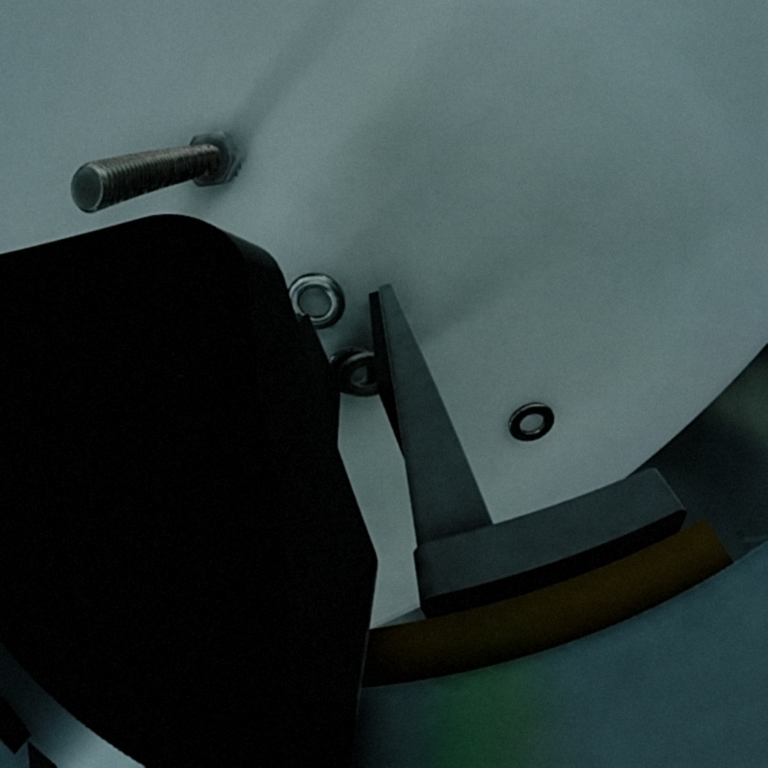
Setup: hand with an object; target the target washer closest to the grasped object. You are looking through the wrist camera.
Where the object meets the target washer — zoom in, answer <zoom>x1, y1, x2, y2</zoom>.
<zoom>290, 280, 460, 450</zoom>
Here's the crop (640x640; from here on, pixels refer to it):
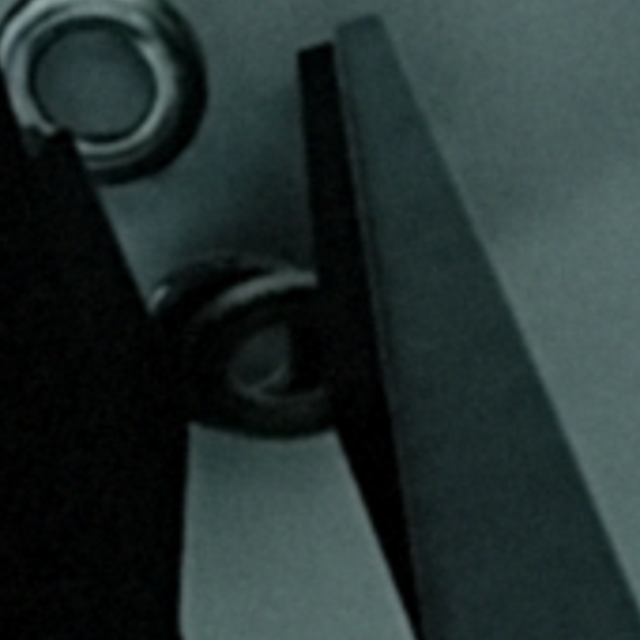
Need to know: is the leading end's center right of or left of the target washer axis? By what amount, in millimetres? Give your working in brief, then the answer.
Leading end at (288, 353), target washer at (234, 351)
Gap along the axis ≈ 9.2 mm
Pushed straight on, it lands at (294, 298)
Its miss has a component of 51.9 px right
Scale that way ≈ 10.76 px/mm
Offset = 51.9 / 10.76 = 4.8 mm
So: right, 4.8 mm
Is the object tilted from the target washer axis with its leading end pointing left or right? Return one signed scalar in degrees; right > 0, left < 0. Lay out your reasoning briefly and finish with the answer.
Leading end at (288, 353)
10 mm back along its center line: (302, 441)
If it were straight, that would be at (281, 421)
The difference has a component of 24.0 px right
At about 12.26 px/mm, that's 24.0 / 12.26 = 2.0 mm
Its rear end leans asin(2.0 / 10) = 12° that way, so its leading end points left
So: -12
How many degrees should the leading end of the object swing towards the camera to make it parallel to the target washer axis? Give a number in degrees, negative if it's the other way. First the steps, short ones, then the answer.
Leading end at (288, 353)
10 mm back along its center line: (302, 441)
If it were straight, that would be at (281, 421)
The difference has a component of 20.7 px farther from the camera
At about 9.87 px/mm, that's 20.7 / 9.87 = 2.1 mm
Its rear end leans asin(2.1 / 10) = 12° that way, so its leading end points closer to the camera
So: -12
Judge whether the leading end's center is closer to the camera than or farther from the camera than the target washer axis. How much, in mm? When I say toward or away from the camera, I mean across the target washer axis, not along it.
closer, 6.6 mm
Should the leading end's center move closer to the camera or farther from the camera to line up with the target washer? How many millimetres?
farther, 6.6 mm
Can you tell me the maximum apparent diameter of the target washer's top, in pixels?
208 px
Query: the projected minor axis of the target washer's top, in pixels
174 px
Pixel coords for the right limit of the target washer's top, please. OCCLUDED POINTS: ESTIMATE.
(339, 364)
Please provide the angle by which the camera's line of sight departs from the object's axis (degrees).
47°
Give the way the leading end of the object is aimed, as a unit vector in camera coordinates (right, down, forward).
[-0.14, -0.74, 0.66]
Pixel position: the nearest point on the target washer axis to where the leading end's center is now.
(226, 407)
